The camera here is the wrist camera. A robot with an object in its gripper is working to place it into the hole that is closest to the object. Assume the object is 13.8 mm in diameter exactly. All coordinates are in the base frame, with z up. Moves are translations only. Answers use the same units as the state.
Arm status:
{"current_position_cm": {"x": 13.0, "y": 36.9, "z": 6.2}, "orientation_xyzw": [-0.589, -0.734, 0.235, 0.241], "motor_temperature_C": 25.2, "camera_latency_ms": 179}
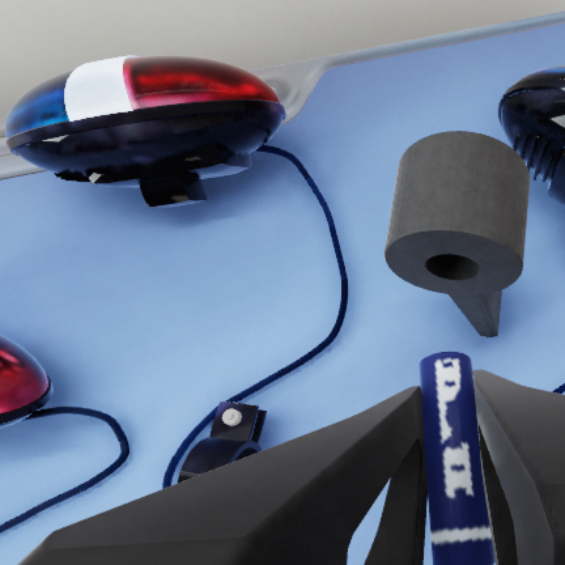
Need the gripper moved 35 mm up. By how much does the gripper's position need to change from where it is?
{"x": 0.0, "y": 0.0, "z": 3.5}
